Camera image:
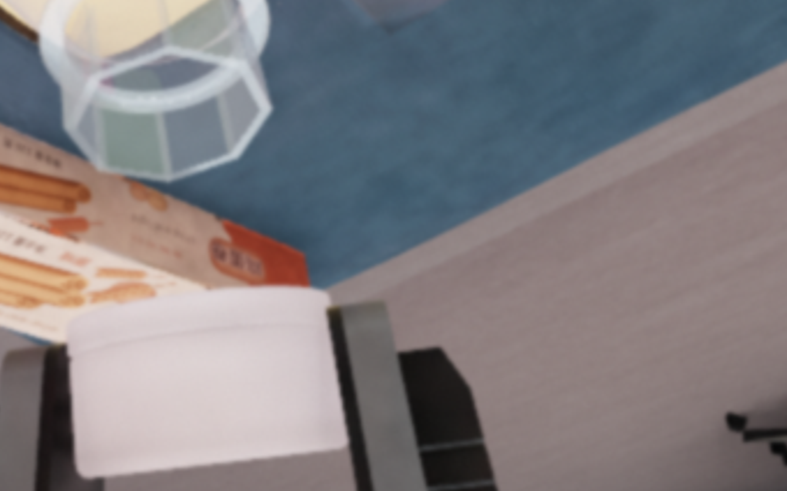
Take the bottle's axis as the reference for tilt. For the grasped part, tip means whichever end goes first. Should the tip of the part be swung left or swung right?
It should be swung left.
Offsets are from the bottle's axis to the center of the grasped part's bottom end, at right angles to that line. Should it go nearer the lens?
Yes
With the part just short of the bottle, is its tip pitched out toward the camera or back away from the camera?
Out toward the camera
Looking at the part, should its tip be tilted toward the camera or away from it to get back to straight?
away
